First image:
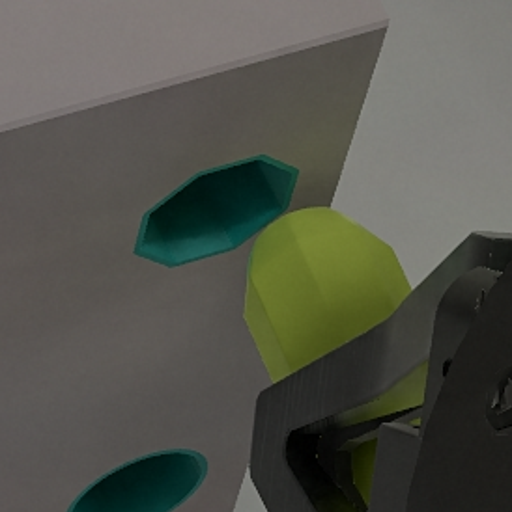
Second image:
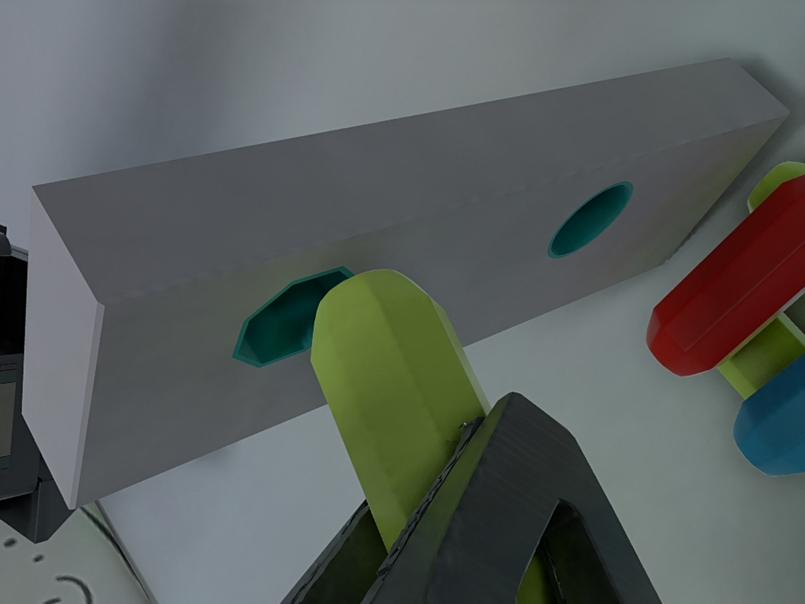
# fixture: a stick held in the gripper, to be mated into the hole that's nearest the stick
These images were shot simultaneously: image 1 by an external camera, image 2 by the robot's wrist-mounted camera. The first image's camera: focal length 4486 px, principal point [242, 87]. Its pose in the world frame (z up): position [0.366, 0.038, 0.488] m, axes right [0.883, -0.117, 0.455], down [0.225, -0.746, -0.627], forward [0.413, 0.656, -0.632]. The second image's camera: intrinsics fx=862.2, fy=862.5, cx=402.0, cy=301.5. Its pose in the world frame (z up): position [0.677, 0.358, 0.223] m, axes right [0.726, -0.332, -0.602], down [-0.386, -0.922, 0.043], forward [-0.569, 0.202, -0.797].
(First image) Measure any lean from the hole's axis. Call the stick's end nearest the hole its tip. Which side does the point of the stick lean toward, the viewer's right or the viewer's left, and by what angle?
The viewer's right, 2°

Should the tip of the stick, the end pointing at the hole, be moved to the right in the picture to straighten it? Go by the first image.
No

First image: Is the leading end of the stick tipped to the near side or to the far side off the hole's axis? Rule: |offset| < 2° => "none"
Far side

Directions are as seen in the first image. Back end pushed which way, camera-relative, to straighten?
Away from the camera.

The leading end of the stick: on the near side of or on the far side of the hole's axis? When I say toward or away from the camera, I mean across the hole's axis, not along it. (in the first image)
Far side

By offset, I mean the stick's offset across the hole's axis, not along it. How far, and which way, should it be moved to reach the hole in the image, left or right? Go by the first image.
7.4 mm left

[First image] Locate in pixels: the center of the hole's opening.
[216, 211]

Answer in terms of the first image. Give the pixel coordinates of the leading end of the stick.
[299, 241]

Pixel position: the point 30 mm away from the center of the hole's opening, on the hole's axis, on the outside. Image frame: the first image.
[318, 410]

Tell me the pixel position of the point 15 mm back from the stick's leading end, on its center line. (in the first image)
[340, 331]

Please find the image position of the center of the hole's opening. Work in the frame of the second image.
[299, 318]

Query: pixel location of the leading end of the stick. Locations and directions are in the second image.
[360, 293]

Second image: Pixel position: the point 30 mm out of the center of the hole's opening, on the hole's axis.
[412, 483]

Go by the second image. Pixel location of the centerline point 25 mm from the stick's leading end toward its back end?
[430, 453]

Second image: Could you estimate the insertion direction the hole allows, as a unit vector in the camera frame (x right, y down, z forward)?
[-0.56, -0.74, 0.38]

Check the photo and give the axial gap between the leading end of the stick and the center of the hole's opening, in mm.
4.9 mm

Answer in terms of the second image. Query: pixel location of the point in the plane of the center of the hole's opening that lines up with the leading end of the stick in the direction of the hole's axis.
[341, 268]

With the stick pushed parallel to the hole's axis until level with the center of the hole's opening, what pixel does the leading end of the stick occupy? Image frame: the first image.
[283, 210]
